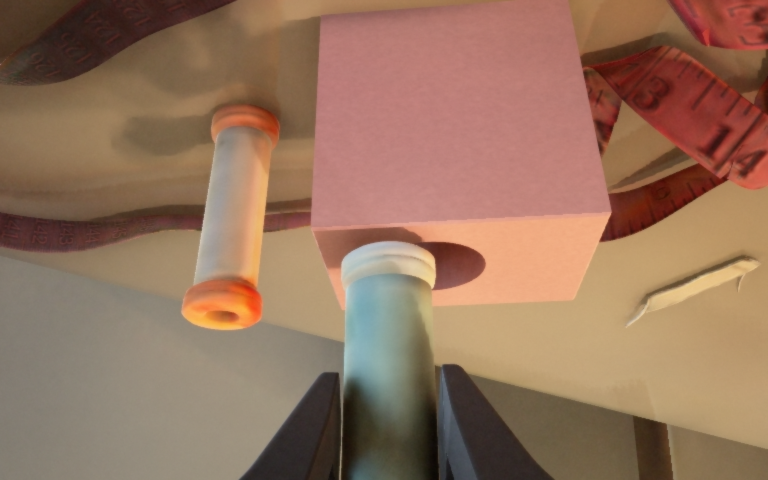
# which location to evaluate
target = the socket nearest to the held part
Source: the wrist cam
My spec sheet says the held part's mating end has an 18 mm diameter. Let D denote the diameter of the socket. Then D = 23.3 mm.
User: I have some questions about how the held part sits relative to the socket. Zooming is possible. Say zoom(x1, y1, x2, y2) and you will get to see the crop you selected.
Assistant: zoom(130, 80, 520, 470)
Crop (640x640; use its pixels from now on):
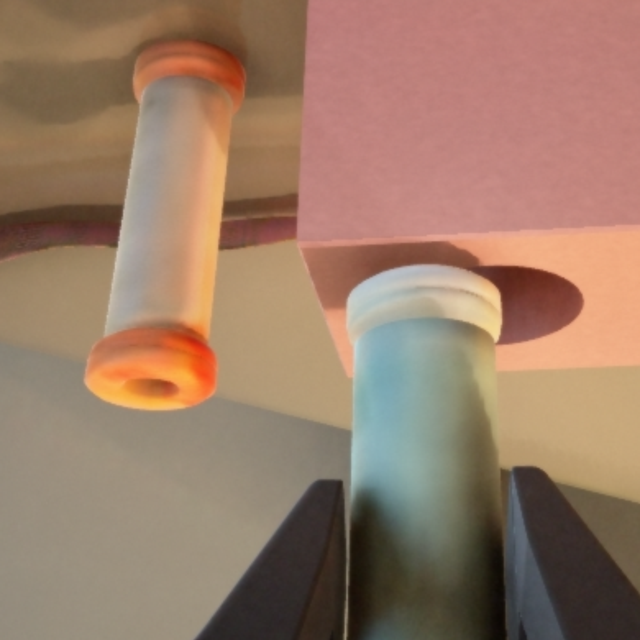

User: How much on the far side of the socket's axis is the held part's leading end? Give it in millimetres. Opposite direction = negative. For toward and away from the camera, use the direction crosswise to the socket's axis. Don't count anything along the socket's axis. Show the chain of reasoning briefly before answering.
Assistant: Leading end at (423, 295), socket at (491, 308)
Gap along the axis ≈ 2.8 mm
Pushed straight in, it lands at (423, 274)
Its miss has a component of 36.0 px closer to the camera
Scale that way ≈ 3.66 px/mm
Offset = 36.0 / 3.66 = 9.8 mm
=> -9.8

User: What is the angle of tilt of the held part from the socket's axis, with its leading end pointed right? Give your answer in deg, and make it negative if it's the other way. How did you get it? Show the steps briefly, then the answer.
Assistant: Leading end at (423, 295)
30 mm back along its center line: (425, 551)
If it were straight, that would be at (427, 551)
The difference has a component of 2.4 px left
At about 9.53 px/mm, that's 2.4 / 9.53 = 0.3 mm
Its back end leans asin(0.3 / 30) = 1° that way, so its leading end points right
=> 1

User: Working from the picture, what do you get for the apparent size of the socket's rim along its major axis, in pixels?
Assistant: 184

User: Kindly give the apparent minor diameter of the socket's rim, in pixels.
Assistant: 80

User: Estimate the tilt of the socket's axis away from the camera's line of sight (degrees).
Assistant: 64

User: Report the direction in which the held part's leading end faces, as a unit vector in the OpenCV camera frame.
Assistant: [0.00, -0.88, 0.47]
